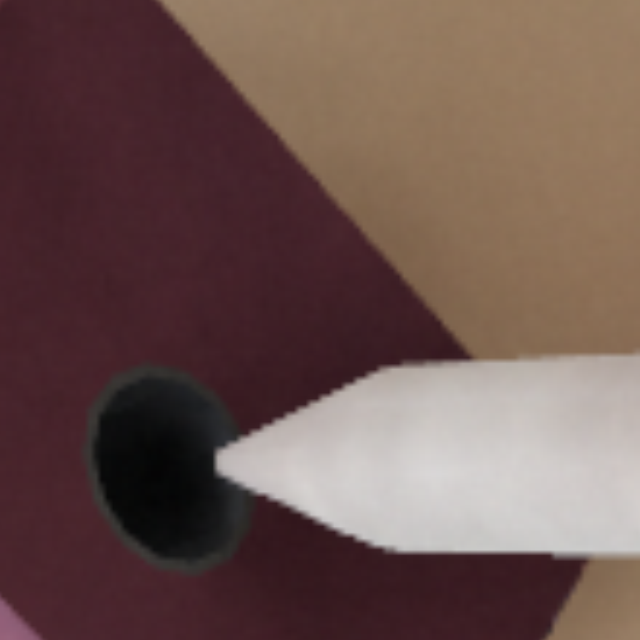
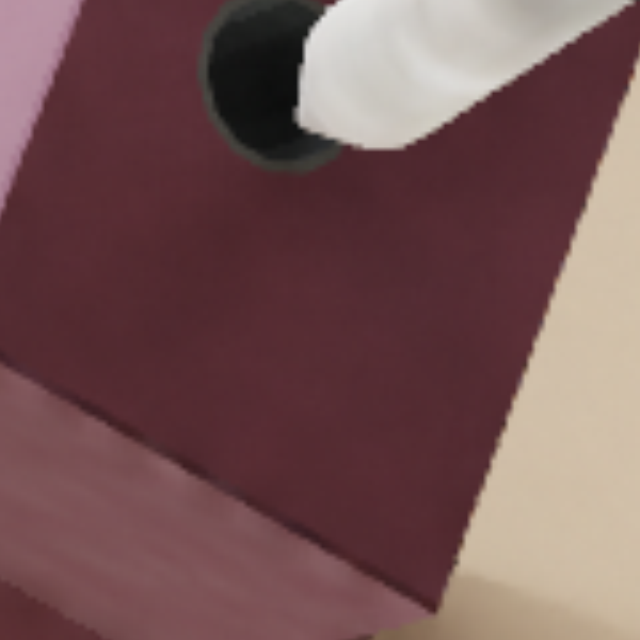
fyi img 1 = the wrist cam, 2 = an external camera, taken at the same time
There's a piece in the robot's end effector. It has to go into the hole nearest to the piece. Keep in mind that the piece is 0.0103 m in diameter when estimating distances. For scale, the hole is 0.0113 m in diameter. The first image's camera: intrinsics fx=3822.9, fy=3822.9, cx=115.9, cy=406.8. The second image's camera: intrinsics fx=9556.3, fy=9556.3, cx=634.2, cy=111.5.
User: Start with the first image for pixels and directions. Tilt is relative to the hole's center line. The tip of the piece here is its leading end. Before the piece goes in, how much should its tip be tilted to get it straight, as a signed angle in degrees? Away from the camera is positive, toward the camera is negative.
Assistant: -9°
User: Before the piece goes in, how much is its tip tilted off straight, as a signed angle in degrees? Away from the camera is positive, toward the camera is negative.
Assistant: +9°
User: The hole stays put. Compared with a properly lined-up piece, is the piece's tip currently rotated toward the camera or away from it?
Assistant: The tip is rotated 9° away from the camera.
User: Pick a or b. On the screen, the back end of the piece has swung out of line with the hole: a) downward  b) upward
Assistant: a
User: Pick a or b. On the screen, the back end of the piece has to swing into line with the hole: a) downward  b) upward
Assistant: b
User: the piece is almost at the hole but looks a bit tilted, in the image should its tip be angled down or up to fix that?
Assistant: its tip should be angled down.
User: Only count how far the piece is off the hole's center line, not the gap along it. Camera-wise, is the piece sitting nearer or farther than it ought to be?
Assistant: farther
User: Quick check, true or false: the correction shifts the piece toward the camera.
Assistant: True
